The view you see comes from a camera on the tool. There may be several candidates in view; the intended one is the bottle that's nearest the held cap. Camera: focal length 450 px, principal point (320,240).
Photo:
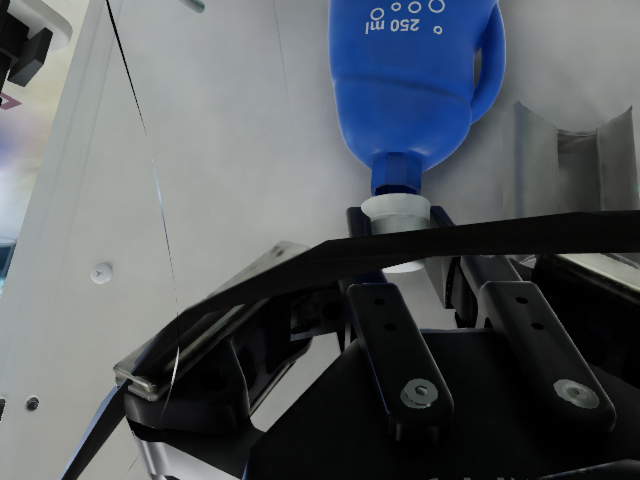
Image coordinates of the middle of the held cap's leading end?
(395,204)
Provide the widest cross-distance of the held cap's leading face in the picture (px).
69 px
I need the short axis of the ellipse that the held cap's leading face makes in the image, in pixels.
24 px
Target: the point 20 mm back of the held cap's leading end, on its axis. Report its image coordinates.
(398,258)
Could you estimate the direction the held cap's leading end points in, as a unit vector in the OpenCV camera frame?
[-0.01, -0.96, 0.27]
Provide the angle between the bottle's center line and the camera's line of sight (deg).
68°
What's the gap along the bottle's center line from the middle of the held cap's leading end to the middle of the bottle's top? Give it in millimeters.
7.4 mm
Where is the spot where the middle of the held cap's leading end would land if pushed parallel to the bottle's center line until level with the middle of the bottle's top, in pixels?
(396,186)
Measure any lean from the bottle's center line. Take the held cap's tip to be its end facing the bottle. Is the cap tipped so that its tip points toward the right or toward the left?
Its tip points toward the left.
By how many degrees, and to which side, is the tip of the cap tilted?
6° to the left
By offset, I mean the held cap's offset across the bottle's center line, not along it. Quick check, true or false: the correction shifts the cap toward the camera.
False
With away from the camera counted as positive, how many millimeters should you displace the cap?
6.5 mm
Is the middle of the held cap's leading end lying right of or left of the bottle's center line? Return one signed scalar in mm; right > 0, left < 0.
0.2
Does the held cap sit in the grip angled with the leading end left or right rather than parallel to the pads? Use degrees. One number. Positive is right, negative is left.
1
